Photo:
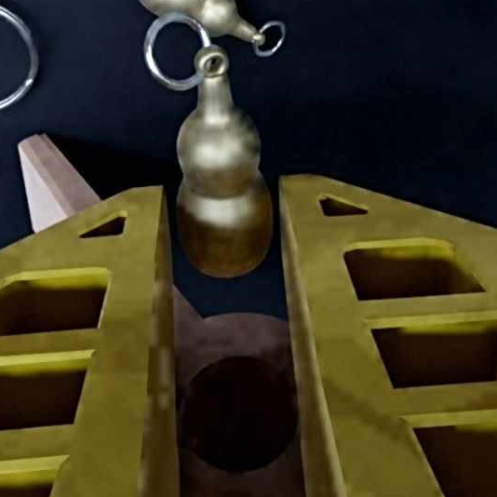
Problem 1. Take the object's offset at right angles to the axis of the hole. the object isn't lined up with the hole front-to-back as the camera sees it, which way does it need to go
forward, toward the camera
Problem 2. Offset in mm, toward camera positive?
-2.6 mm
